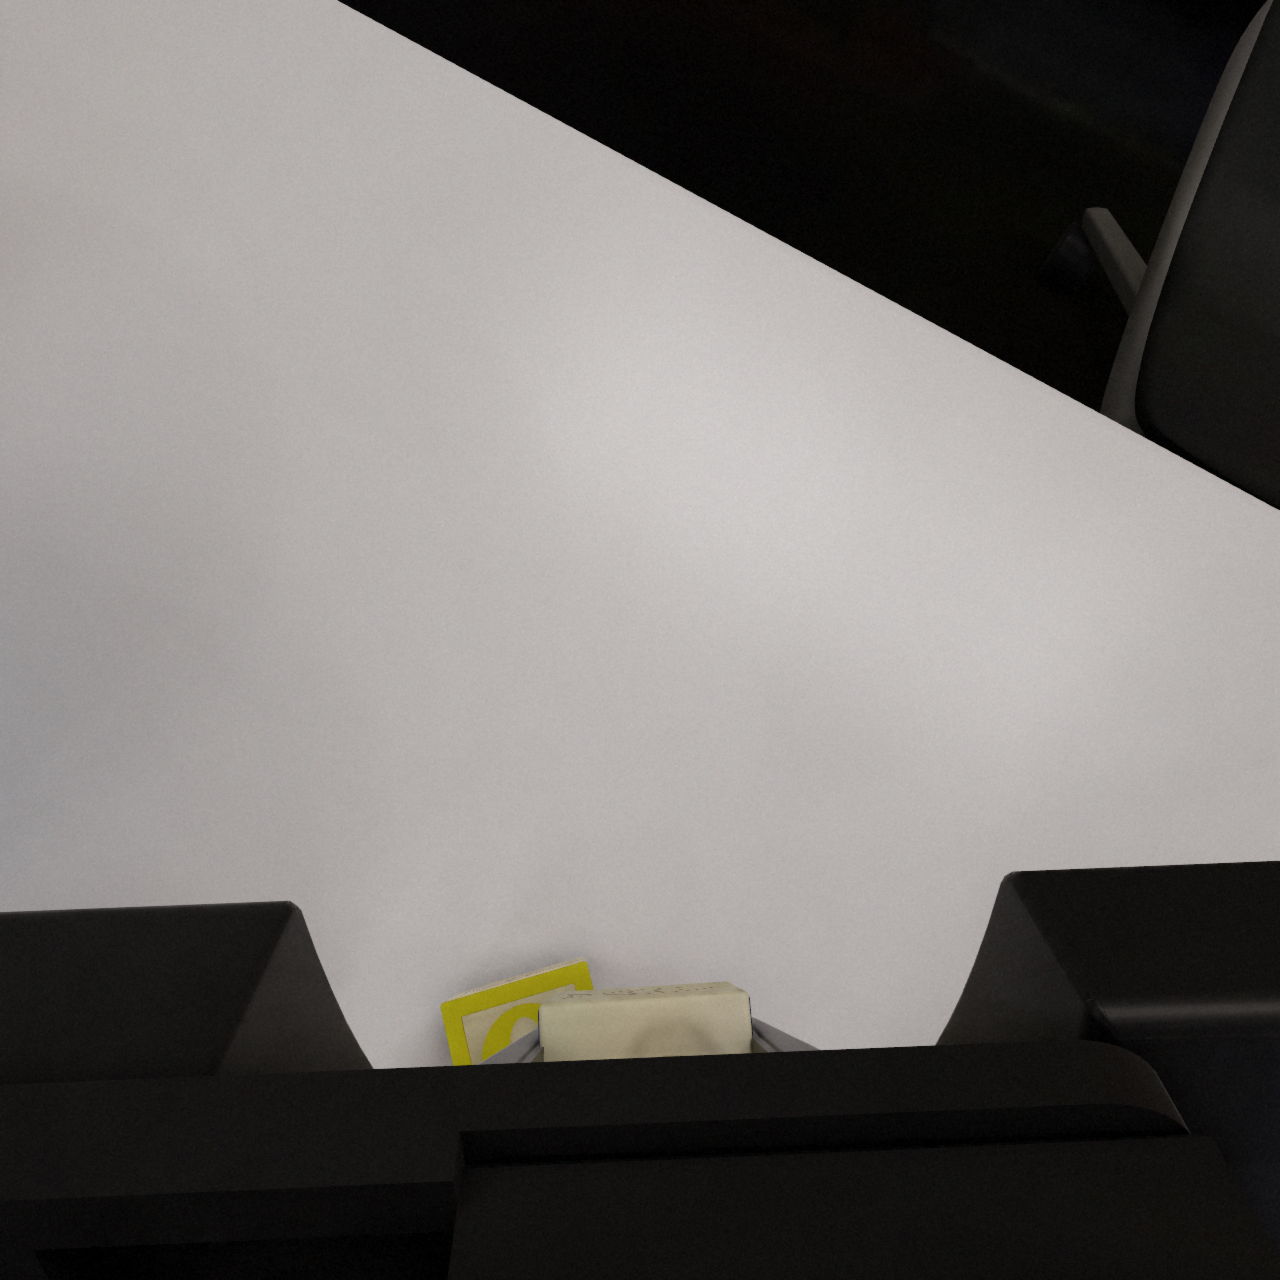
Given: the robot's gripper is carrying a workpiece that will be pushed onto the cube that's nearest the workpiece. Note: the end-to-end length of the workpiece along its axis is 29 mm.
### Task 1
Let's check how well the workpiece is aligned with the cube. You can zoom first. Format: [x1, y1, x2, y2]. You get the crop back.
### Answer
[300, 580, 1000, 1280]
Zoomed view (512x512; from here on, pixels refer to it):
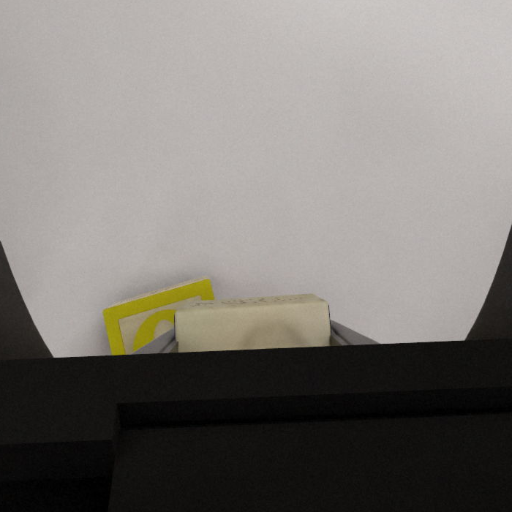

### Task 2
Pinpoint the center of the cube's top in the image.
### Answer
(169, 350)

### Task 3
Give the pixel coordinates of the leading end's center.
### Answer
(254, 367)

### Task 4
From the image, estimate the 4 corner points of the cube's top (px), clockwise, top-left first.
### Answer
(101, 309), (209, 277), (238, 392), (127, 428)

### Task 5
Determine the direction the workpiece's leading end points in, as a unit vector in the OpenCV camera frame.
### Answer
[0.00, 0.28, 0.96]

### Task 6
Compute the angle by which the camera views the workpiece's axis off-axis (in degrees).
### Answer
7.6°

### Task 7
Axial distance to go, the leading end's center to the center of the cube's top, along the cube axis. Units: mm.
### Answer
Hard to tell from nearly end-on: roughly 30 to 52 mm. A side view would settle it.

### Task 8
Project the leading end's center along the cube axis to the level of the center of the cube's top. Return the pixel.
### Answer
(244, 347)

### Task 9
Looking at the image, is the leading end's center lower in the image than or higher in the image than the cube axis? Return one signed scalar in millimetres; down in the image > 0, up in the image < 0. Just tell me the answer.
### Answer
-1

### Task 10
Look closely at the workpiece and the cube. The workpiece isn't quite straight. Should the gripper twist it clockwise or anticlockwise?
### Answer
anticlockwise
